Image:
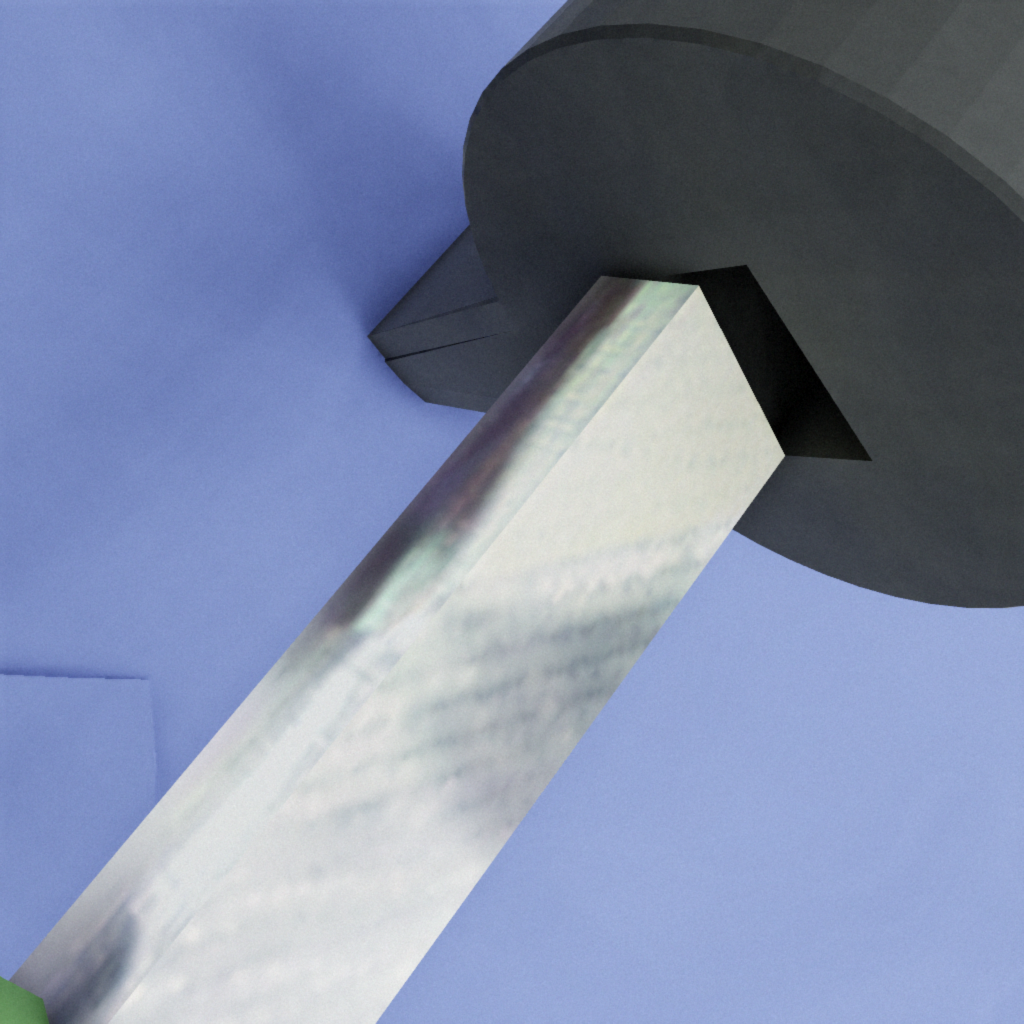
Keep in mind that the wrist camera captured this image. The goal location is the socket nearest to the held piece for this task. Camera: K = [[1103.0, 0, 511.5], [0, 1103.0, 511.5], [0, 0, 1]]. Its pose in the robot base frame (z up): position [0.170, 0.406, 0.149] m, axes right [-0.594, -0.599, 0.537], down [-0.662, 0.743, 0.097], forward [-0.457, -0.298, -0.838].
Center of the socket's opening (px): [756, 369]
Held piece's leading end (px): [695, 367]
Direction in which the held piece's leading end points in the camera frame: [0.61, -0.74, 0.28]
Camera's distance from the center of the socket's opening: 10.2 cm
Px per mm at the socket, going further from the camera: 5.8
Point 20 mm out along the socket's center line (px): [630, 536]

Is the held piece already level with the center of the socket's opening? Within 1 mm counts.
Yes
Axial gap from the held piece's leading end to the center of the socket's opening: 0.4 mm
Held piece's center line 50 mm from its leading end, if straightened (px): [357, 799]
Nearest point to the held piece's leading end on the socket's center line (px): [754, 373]
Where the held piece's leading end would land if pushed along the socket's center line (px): [697, 364]

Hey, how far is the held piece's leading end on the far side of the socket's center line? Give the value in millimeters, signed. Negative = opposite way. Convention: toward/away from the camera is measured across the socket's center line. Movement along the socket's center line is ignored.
5.6

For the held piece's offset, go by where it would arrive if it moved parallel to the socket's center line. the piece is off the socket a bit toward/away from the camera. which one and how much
away, 5.6 mm

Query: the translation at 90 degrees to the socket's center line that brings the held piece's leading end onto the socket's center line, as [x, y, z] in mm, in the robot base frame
[-0.8, 0.0, 7.2]

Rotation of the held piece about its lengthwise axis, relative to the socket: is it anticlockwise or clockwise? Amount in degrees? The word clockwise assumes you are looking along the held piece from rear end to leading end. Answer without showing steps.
Clockwise, 11°

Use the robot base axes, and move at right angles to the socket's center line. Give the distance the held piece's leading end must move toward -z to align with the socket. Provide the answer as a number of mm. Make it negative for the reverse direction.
-7.2

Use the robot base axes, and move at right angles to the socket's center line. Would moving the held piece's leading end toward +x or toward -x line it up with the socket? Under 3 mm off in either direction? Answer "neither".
neither

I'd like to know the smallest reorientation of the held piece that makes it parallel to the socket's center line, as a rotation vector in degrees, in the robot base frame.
[1, 0, 0]

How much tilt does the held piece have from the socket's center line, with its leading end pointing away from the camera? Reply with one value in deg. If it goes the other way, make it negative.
-1

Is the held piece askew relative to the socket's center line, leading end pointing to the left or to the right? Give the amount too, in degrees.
0°

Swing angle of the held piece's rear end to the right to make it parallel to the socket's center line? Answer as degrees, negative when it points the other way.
0
